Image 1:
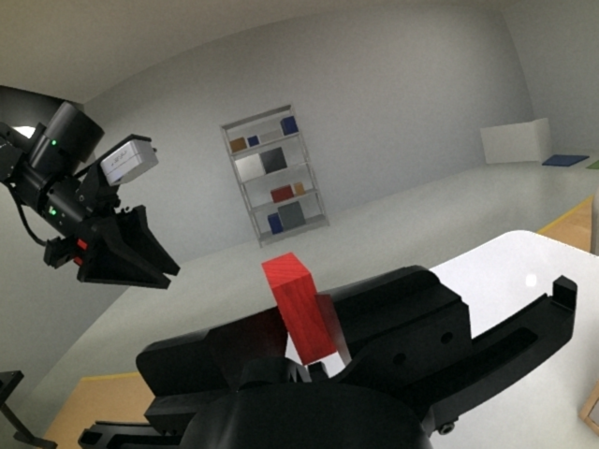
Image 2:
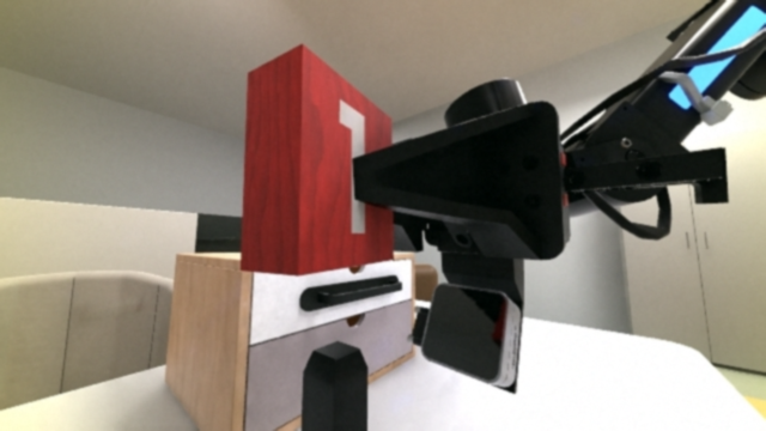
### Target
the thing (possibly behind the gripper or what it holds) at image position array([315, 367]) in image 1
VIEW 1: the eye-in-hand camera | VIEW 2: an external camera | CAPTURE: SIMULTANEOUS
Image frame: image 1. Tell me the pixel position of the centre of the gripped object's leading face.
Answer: (309, 340)
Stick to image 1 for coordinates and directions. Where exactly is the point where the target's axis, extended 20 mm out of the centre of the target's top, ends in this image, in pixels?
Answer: (305, 344)
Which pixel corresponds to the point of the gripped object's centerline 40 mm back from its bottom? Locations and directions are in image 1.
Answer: (287, 281)
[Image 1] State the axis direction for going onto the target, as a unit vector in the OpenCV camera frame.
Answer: [0.30, 0.92, 0.24]
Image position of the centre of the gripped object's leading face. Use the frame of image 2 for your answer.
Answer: (330, 264)
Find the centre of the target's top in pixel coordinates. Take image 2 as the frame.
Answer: (336, 349)
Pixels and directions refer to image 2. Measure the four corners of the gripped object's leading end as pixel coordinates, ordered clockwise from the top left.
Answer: (239, 271), (347, 258), (394, 260), (298, 276)
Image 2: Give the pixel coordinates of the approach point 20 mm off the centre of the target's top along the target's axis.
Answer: (337, 271)
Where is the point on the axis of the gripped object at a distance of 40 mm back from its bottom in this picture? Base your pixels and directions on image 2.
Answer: (331, 125)
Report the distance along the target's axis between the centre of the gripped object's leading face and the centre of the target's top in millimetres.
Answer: 21.6 mm
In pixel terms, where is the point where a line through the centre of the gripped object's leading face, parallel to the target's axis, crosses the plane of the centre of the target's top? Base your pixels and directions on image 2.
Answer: (328, 346)
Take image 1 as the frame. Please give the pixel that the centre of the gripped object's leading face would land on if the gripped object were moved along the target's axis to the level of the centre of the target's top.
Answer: (319, 365)
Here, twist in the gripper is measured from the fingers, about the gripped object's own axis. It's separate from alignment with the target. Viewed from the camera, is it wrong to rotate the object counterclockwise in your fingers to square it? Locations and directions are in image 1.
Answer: Yes
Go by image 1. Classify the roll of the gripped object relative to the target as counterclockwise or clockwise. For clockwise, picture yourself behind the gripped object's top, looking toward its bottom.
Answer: Counterclockwise
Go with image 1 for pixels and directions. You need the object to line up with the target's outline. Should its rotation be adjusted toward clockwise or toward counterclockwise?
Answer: It should be adjusted toward clockwise.
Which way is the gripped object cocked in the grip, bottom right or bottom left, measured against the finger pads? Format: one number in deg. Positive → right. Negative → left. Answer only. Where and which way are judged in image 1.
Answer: -1
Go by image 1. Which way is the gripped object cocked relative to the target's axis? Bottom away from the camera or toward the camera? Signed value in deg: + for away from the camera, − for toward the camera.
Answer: -2
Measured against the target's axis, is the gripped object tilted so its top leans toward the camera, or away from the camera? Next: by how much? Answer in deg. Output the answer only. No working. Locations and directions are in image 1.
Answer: Away, 2 degrees
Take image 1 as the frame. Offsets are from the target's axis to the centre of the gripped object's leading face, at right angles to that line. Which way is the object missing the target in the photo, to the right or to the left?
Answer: It's missing it to the right.
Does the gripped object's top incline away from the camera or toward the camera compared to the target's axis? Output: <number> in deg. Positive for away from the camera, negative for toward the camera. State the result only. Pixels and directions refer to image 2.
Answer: -1
